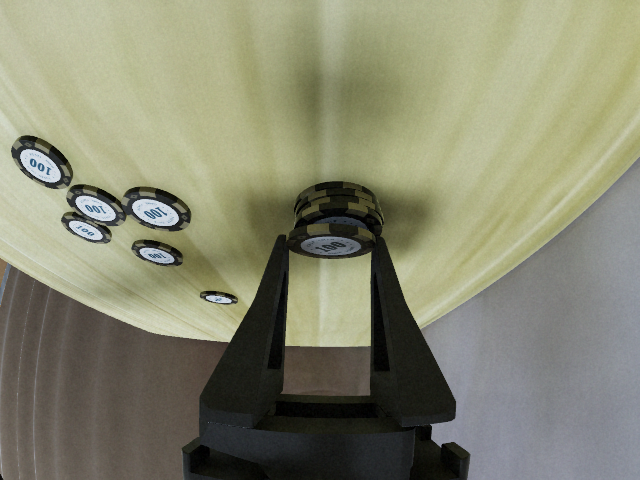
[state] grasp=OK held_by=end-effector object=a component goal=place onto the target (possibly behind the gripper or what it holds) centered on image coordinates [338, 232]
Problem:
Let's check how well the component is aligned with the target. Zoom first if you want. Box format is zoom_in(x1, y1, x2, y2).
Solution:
zoom_in(230, 140, 420, 330)
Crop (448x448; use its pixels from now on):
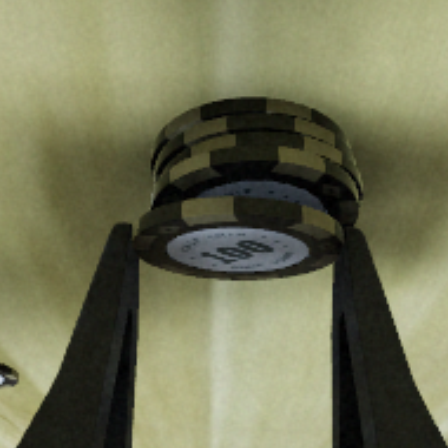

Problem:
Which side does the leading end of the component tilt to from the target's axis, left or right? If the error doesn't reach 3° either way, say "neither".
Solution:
neither

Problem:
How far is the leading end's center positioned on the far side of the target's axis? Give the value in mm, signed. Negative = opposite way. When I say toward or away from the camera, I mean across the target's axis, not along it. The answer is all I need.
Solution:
0

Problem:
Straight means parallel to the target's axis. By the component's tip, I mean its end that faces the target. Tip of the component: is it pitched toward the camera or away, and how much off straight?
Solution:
Toward, 8°
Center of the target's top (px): [255, 218]
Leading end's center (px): [237, 236]
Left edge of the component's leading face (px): [133, 234]
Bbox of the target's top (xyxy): [152, 160, 360, 261]
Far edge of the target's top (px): [254, 262]
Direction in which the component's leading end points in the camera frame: [0.03, -0.94, 0.33]
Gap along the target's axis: 4 mm
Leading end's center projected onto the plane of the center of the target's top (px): [237, 218]
